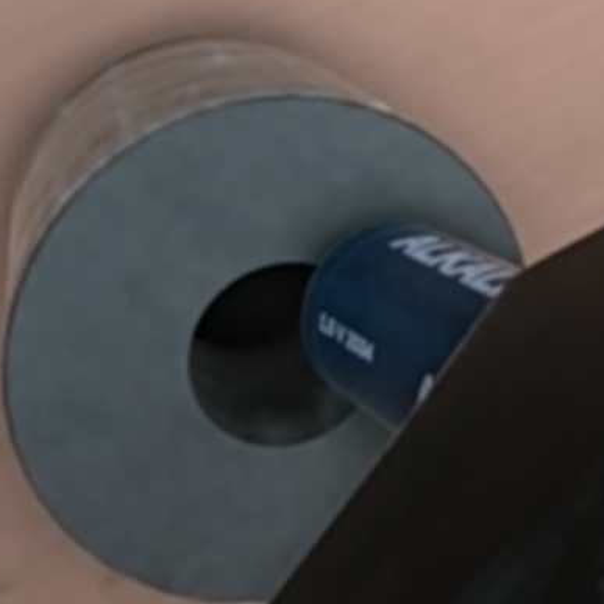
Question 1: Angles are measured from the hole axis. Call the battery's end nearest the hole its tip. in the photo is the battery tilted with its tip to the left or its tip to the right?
left
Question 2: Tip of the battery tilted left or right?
Left
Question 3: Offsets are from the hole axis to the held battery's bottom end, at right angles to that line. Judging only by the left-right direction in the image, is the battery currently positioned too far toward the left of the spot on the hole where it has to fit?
No
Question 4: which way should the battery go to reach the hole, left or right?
left
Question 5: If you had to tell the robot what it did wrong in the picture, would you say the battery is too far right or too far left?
I'd say it's too far right.
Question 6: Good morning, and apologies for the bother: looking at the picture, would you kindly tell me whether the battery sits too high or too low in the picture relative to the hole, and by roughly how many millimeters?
Too high, by 4.0 mm
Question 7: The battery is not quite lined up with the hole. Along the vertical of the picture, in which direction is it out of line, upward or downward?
Upward
